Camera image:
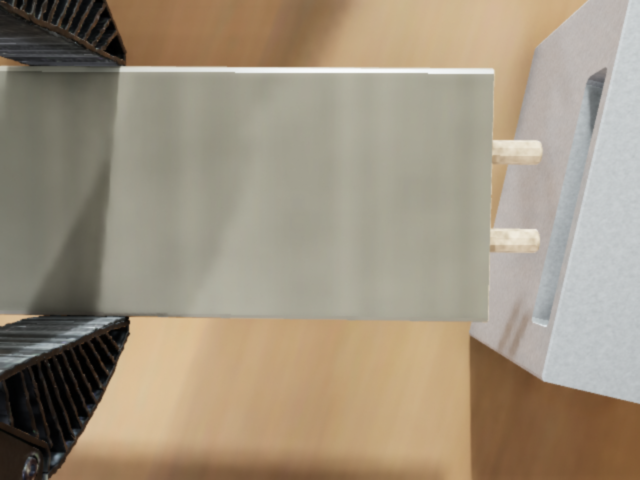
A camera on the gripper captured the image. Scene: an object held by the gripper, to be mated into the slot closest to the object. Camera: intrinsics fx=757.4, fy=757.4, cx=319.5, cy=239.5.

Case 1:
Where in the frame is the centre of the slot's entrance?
[568, 198]

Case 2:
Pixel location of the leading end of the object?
[539, 197]

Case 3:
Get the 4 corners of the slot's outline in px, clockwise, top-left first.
[587, 77], [608, 65], [547, 327], [530, 321]

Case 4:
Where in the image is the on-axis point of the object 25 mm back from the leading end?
[438, 195]

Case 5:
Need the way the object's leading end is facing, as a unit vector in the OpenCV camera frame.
[1.00, 0.01, -0.03]

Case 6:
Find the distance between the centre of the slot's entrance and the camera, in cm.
19.9 cm

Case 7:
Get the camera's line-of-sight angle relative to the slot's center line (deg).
73

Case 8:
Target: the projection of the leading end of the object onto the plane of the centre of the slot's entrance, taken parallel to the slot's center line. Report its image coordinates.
[566, 203]

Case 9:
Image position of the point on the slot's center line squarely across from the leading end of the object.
[540, 191]

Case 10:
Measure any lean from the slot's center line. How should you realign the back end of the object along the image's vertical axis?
Tilt it up

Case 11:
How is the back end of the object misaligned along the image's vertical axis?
Tilted down

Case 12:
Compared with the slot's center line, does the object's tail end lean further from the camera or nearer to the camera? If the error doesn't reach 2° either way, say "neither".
neither

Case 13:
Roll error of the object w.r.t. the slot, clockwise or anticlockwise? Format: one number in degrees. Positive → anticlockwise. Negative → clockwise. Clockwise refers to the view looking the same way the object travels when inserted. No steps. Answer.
-4
